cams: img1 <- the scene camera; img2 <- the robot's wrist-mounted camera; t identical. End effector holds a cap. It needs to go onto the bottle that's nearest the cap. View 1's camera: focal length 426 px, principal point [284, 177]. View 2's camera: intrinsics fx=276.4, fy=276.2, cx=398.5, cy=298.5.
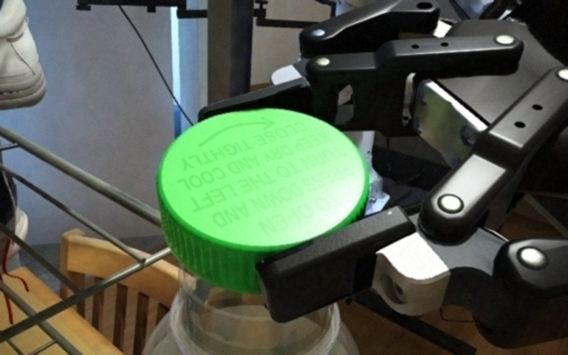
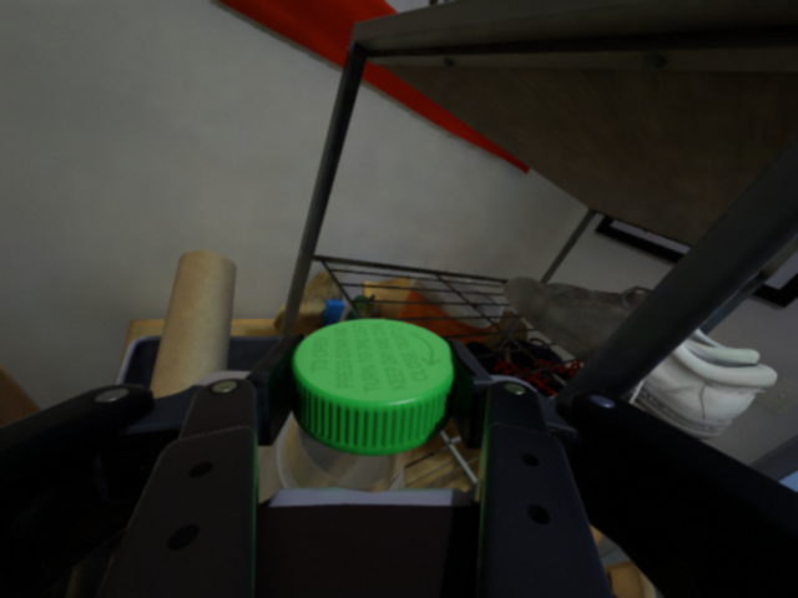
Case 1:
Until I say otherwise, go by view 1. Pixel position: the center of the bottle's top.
[259, 265]

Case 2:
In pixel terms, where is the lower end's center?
[263, 207]

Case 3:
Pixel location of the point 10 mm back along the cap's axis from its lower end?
[264, 183]

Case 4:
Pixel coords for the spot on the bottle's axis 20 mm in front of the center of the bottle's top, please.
[262, 209]

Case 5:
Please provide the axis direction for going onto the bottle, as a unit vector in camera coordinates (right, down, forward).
[-0.07, 0.92, 0.39]

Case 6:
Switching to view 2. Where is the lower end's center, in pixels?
[375, 388]

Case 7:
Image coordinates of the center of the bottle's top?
[357, 421]

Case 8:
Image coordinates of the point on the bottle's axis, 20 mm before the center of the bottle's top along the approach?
[374, 388]

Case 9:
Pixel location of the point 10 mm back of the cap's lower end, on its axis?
[376, 366]

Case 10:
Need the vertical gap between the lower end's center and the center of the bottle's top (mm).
20

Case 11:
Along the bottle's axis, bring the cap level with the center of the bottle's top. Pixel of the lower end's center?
[358, 422]

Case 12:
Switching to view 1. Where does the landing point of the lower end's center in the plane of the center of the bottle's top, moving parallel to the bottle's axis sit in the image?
[260, 264]

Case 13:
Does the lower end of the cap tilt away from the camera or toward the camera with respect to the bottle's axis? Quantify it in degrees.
20 degrees away

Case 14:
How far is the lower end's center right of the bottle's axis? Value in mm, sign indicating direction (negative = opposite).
0

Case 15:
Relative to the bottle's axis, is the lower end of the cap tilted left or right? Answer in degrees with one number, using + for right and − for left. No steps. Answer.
2
